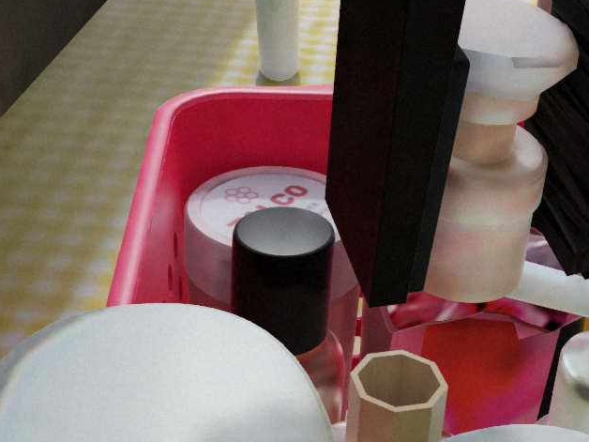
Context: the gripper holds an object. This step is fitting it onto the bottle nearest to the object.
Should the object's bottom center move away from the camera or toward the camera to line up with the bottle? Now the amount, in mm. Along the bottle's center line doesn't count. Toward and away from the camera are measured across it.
away, 5 mm

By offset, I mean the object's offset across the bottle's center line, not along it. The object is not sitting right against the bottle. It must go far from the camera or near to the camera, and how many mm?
Far from the camera, by 5 mm.

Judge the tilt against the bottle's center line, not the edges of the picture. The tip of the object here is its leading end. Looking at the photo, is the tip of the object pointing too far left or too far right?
It's pointing too far left.

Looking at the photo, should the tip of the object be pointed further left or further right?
It should be pointed further right.

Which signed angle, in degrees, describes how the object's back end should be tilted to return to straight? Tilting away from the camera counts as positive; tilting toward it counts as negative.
+5°

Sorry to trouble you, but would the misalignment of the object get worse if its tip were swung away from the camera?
Yes
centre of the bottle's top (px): (398,379)
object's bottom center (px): (458,261)
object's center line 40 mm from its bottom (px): (496,69)
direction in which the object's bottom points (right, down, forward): [-0.06, 0.84, 0.54]
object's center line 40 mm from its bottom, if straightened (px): (484,59)
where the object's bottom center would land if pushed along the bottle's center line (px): (440,400)
